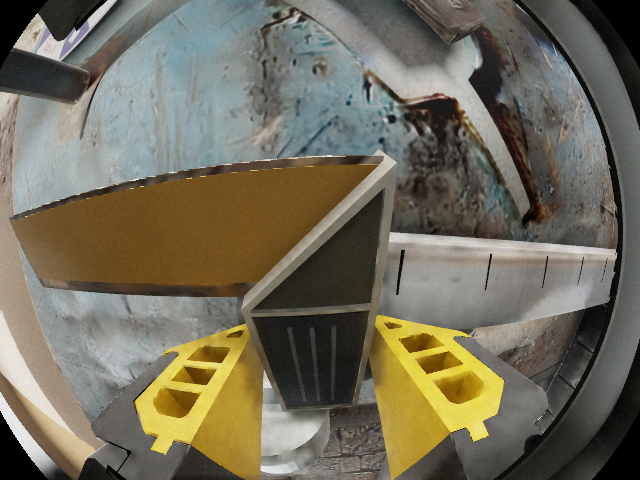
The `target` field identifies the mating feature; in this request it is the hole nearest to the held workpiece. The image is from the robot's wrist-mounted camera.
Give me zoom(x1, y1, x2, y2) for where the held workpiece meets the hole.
zoom(110, 100, 460, 450)
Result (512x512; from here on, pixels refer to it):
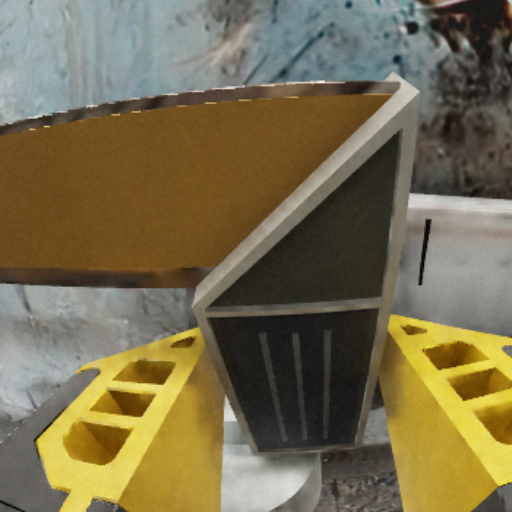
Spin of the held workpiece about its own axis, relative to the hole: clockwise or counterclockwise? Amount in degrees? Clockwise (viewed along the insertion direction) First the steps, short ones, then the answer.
Across its leading end, its midline runs from (253, 438) to (357, 431)
Matched to the hole, that would run from (253, 436) to (358, 433)
So it's rolled about 2° counterclockwise
=> 2° counterclockwise
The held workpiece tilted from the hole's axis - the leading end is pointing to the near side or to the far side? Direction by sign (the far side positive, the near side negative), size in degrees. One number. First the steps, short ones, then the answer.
If it were straight, the held workpiece would be seen about 30° from end-on
It's seen about 22° from end-on
Its tail end leans 30 - 22 = 8° to the near side, so its leading end points to the far side
=> +8
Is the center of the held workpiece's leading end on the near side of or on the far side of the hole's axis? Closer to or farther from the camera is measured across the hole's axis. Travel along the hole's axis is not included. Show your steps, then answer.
Leading end at (305, 436), hole at (226, 437)
Gap along the axis ≈ 3.2 mm
Pushed straight in, it lands at (306, 440)
Its miss has a component of 20.8 px to the near side
Scale that way ≈ 2.09 px/mm
Offset = 20.8 / 2.09 = 10.0 mm
=> Near side
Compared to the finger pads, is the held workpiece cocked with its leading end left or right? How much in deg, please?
0°
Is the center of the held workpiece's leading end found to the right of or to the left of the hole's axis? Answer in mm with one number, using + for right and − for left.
+29.7
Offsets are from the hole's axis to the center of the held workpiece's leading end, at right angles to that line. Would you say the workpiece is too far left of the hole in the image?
No
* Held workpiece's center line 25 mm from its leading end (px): (302, 409)
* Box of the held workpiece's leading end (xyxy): [252, 416, 360, 454]
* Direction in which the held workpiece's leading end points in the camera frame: [0.03, 0.85, 0.53]
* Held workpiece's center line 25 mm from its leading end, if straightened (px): (301, 400)
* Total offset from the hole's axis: 31.3 mm
